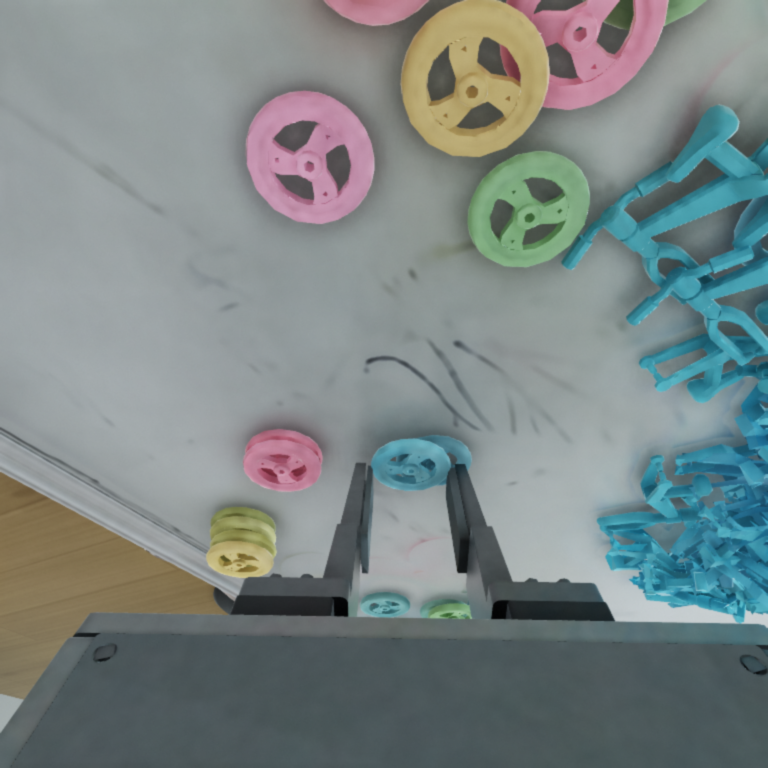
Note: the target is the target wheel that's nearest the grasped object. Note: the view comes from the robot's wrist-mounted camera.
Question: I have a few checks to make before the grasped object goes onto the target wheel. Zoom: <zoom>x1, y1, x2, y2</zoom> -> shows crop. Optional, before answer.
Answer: <zoom>320, 360, 560, 600</zoom>
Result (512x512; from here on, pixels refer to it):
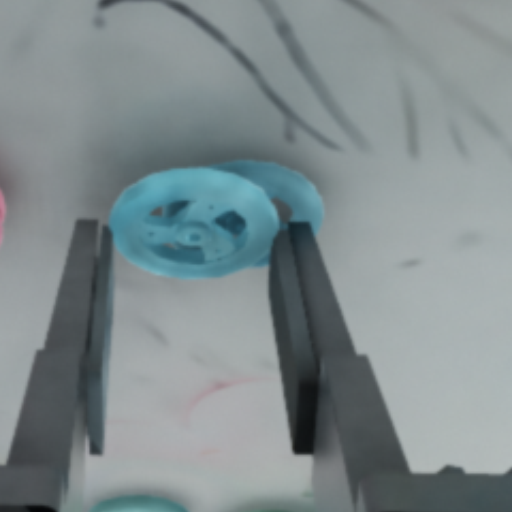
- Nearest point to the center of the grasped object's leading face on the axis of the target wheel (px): [243, 237]
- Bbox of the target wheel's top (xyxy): [164, 178, 322, 272]
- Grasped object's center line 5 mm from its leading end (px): [193, 237]
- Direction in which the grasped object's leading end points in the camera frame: [0.03, -0.71, 0.70]
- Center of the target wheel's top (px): [242, 227]
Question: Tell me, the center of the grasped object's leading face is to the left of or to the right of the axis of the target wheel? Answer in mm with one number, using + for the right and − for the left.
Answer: -9.0
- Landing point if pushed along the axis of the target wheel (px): [193, 205]
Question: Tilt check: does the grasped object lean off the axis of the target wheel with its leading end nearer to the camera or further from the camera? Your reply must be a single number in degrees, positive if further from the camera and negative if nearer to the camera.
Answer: -0.8
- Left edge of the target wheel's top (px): [163, 231]
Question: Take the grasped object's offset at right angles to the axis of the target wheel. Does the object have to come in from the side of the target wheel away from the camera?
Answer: No
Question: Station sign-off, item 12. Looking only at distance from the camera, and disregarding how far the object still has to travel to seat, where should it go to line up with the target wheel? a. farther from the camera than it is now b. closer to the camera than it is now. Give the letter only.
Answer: a
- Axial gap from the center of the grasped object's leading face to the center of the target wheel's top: 2.1 mm
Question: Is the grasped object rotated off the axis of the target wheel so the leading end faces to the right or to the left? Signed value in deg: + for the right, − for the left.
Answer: 1.3
